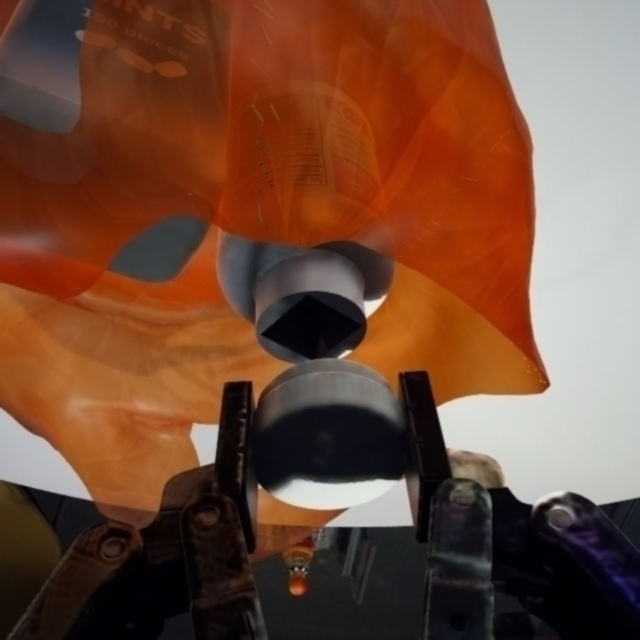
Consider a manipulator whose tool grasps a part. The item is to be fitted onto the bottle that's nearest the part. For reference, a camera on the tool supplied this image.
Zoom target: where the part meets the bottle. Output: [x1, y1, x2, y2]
[120, 220, 450, 550]
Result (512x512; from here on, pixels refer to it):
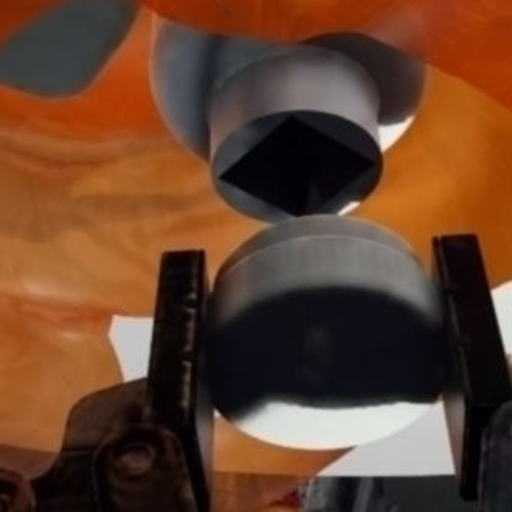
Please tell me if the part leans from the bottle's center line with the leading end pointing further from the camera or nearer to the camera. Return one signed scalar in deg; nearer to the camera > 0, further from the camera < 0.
-9
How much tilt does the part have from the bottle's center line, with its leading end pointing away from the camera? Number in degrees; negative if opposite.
+9
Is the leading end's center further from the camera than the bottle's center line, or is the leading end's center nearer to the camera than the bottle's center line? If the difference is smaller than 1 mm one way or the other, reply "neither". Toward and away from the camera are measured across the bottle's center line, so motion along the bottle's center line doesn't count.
neither
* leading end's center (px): [320, 295]
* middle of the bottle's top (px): [297, 170]
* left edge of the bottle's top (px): [210, 177]
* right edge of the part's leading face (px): [428, 287]
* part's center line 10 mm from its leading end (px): [323, 340]
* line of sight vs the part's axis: 46 degrees
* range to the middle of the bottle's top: 20.4 cm
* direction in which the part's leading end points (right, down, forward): [-0.05, -0.62, 0.78]
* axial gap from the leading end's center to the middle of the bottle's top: 28 mm
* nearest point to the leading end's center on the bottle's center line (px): [306, 295]
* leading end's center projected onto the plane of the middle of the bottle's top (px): [310, 170]
